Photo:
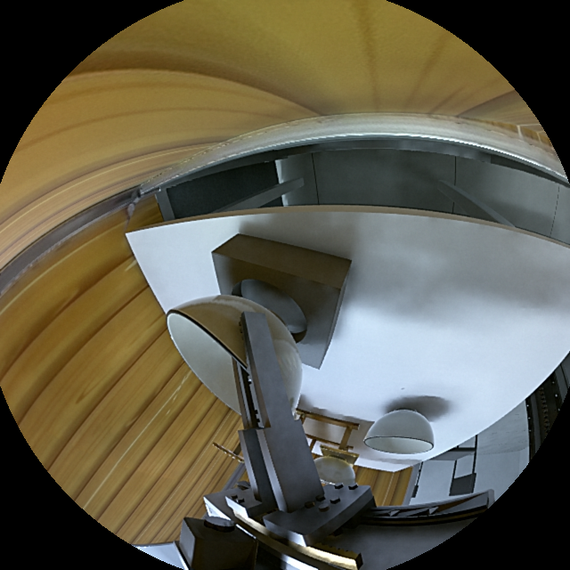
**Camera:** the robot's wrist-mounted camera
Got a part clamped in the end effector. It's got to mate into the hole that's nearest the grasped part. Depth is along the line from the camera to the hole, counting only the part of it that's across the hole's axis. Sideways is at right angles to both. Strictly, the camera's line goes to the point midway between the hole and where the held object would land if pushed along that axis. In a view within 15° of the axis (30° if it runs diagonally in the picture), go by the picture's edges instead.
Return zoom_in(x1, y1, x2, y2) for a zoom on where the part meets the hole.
zoom_in(170, 260, 340, 430)
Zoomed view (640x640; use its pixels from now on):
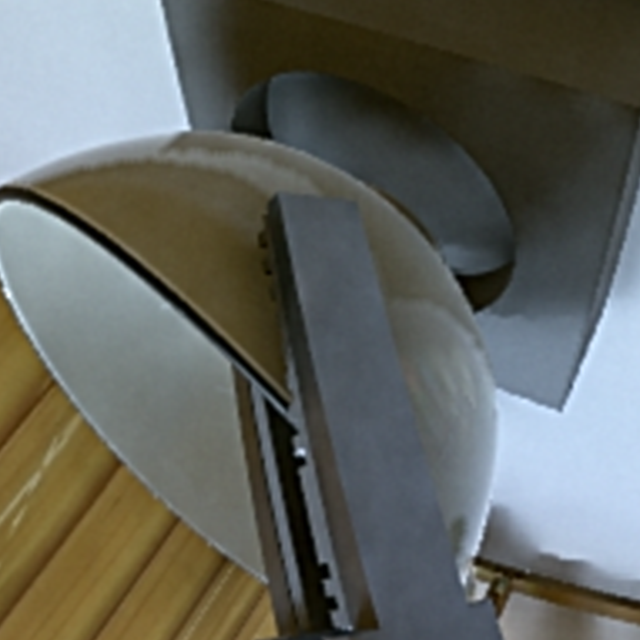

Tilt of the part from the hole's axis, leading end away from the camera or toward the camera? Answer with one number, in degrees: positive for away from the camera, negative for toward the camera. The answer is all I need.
+1

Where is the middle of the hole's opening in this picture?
(362, 209)

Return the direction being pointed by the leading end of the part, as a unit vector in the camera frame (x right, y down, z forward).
[0.54, -0.47, 0.70]

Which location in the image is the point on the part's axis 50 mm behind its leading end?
(226, 400)

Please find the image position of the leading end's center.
(376, 251)

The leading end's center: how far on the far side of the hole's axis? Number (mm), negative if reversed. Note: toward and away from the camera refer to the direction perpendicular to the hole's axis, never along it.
-5.9

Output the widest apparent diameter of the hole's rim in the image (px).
326 px

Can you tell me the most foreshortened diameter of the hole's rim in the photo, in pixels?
190 px

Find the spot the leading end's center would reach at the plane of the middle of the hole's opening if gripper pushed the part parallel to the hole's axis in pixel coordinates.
(399, 217)

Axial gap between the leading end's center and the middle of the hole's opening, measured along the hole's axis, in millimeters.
11.5 mm

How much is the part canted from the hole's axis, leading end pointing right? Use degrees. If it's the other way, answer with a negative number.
+8

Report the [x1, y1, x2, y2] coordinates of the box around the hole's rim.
[230, 72, 514, 319]
